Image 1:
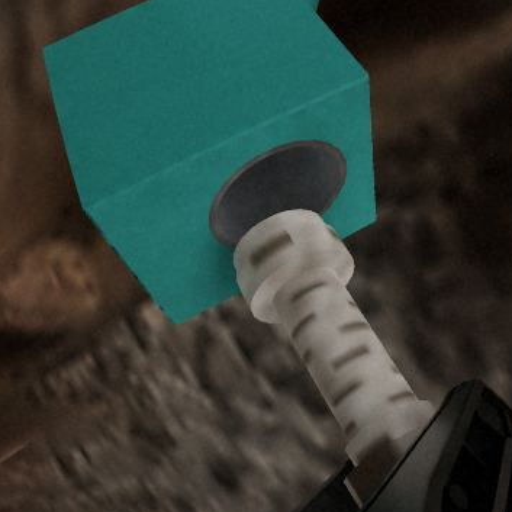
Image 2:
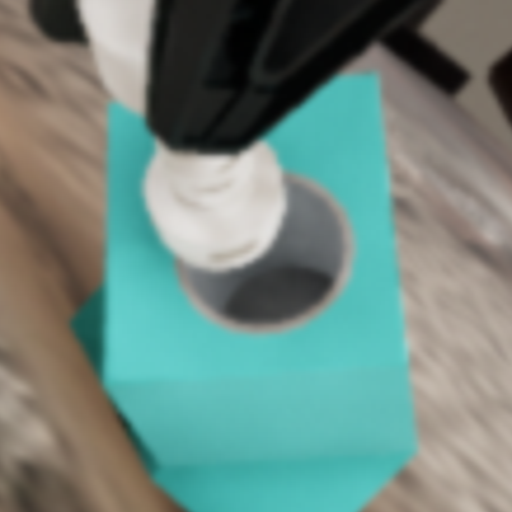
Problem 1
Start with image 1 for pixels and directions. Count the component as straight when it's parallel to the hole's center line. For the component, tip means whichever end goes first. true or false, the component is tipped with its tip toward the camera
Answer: false
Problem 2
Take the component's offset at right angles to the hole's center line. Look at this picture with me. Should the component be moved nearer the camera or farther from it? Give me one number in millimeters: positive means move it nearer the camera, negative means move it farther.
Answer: +4.8 mm
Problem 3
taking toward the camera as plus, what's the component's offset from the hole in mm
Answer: -4.8 mm
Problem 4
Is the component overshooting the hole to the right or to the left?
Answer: left
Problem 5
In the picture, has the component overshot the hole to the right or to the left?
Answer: It has overshot to the left.
